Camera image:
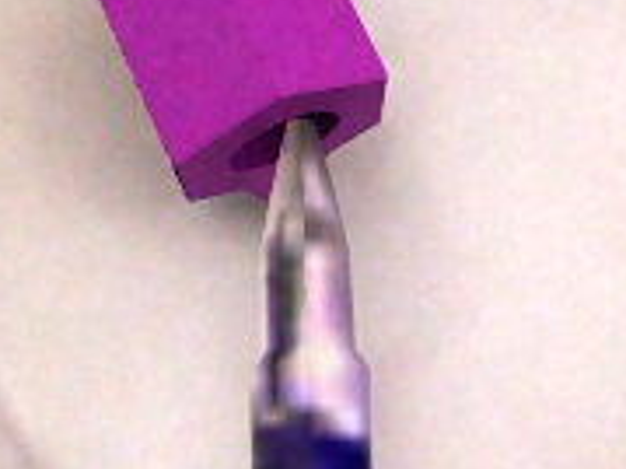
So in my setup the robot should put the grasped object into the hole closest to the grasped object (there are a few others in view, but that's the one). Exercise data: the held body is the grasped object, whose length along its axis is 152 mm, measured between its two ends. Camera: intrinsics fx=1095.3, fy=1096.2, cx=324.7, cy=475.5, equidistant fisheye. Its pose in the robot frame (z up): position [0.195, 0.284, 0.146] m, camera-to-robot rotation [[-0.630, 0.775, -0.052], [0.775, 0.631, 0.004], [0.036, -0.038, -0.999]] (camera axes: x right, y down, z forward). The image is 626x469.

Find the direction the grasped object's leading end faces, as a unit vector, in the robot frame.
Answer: [-0.75, -0.66, 0.00]
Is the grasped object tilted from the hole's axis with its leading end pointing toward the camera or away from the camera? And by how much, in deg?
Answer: Away, 3°
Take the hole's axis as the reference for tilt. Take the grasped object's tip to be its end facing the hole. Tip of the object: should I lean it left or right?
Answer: Left.
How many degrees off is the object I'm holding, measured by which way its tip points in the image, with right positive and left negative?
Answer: 21°
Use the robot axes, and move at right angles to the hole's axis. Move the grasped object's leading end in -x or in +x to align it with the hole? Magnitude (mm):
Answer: +x, 1.4 mm
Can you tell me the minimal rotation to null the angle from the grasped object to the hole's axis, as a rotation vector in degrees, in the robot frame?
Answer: [0, 0, 22]
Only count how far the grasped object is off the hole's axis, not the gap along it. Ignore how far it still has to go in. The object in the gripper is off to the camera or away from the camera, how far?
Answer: To the camera, 6.2 mm.
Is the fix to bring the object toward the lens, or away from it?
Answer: Away from the lens, 6.2 mm.
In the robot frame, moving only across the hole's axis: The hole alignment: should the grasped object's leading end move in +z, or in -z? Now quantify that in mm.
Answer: -z, 6.5 mm
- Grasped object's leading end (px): [300, 123]
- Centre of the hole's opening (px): [284, 142]
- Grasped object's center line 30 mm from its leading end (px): [312, 408]
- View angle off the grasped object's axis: 70°
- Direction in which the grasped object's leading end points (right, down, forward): [-0.04, -1.00, 0.03]
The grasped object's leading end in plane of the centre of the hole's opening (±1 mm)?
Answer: Yes
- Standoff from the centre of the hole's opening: 0.8 mm
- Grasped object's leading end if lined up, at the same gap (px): [287, 148]
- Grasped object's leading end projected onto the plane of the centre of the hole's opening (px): [297, 116]
